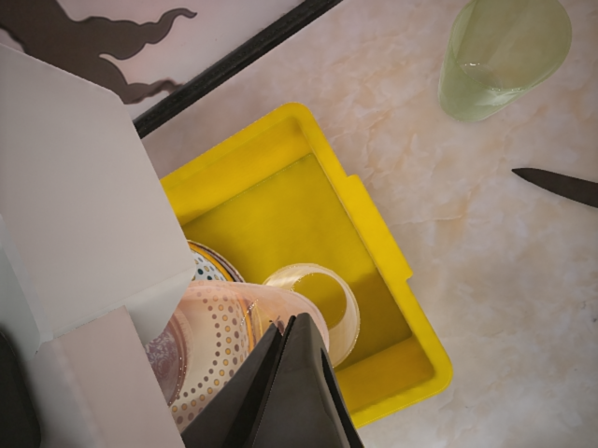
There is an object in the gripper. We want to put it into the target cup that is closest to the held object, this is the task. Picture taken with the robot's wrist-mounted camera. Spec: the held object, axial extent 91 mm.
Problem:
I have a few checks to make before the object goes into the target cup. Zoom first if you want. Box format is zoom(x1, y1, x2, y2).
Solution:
zoom(120, 198, 370, 448)
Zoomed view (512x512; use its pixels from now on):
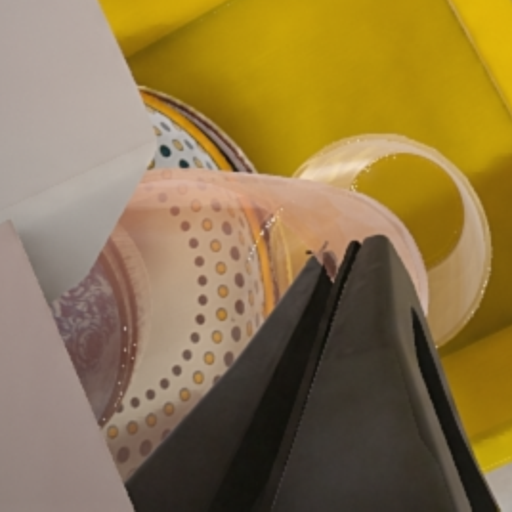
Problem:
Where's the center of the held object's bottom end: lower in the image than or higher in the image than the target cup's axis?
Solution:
Lower
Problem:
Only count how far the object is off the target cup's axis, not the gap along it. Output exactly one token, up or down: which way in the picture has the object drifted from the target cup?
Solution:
down
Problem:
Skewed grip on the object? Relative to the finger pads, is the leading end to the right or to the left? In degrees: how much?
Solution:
Right, 6°
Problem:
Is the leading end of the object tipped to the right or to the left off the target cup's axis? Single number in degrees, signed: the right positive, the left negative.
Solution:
7
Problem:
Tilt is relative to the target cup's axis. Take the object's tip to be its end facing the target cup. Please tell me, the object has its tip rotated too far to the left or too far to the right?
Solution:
Too far to the right.
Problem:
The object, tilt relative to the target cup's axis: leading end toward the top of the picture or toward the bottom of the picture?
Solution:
Down
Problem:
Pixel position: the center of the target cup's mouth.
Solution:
(377, 246)
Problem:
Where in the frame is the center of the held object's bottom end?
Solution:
(334, 286)
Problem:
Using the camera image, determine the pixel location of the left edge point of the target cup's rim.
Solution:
(274, 243)
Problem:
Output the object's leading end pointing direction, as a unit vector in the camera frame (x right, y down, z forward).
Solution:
[0.31, 0.11, 0.95]
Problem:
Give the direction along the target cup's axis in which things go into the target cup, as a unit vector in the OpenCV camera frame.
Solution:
[0.18, 0.08, 0.98]
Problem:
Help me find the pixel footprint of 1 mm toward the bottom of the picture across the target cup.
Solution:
2.7
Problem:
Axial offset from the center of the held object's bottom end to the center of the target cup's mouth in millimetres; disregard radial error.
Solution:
Unclear when looking along the axis: roughly 33 to 60 mm. A look from the side would settle it.
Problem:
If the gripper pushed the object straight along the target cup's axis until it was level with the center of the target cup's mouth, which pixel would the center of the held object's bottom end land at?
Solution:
(357, 259)
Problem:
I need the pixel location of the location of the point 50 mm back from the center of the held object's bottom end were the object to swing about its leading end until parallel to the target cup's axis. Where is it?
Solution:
(288, 339)
